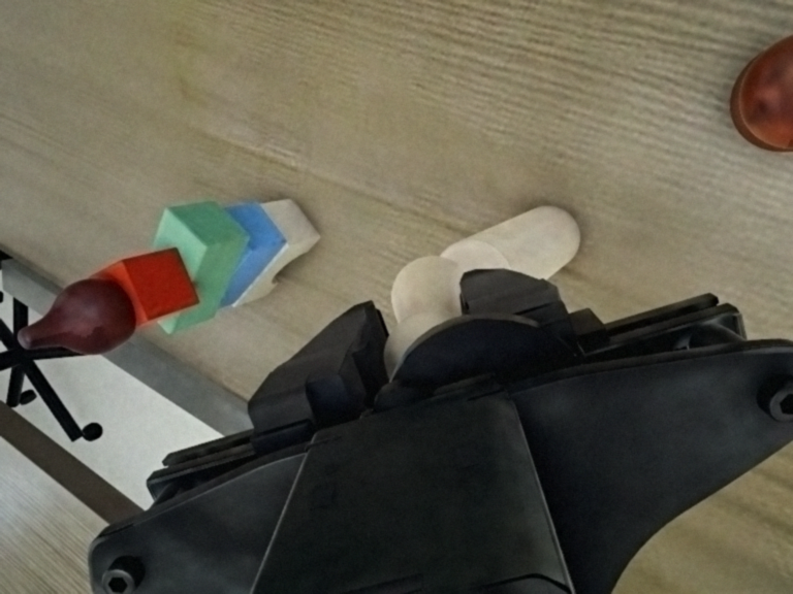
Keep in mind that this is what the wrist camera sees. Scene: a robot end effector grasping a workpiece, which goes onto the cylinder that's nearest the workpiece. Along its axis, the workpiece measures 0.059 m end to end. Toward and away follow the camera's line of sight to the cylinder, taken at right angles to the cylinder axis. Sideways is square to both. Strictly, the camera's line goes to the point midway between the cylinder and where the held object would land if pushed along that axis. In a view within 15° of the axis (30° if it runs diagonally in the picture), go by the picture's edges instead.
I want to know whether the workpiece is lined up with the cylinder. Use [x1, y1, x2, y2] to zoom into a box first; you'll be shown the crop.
[330, 120, 590, 380]
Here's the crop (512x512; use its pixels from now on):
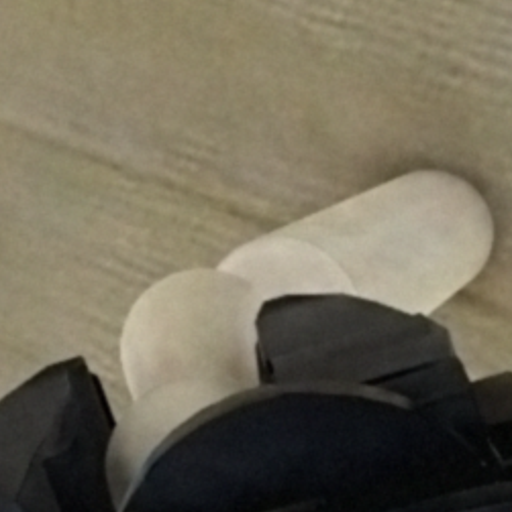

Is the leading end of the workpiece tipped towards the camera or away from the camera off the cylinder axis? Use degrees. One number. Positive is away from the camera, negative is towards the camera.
22.7

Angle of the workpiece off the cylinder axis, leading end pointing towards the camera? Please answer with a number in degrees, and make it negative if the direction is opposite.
-22.7

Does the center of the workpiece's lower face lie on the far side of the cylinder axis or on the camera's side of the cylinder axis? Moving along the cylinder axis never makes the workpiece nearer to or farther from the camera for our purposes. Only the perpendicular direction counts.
camera's side

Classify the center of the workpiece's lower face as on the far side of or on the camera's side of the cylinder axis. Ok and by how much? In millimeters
camera's side, 2.3 mm

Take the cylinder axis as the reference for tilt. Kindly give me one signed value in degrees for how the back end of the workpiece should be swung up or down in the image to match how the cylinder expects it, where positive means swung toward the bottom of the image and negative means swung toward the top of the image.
-13.8°

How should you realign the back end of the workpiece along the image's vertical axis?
Tilt it up

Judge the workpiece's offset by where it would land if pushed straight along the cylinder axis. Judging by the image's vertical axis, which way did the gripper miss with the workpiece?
Up

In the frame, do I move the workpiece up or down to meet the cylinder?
down

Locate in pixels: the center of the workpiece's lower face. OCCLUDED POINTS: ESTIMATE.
[202, 347]

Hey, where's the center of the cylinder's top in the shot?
[277, 323]

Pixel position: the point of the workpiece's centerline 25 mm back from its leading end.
[202, 400]

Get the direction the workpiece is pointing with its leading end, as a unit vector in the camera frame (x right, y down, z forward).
[0.06, -0.27, 0.96]

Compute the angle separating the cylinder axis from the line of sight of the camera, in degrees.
27.1 degrees

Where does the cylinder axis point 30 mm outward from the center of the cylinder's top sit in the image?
[197, 371]

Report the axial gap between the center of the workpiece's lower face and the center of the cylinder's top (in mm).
29.0 mm

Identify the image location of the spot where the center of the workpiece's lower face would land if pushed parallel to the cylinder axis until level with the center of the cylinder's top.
[279, 303]

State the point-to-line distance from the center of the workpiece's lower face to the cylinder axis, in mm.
3.5 mm
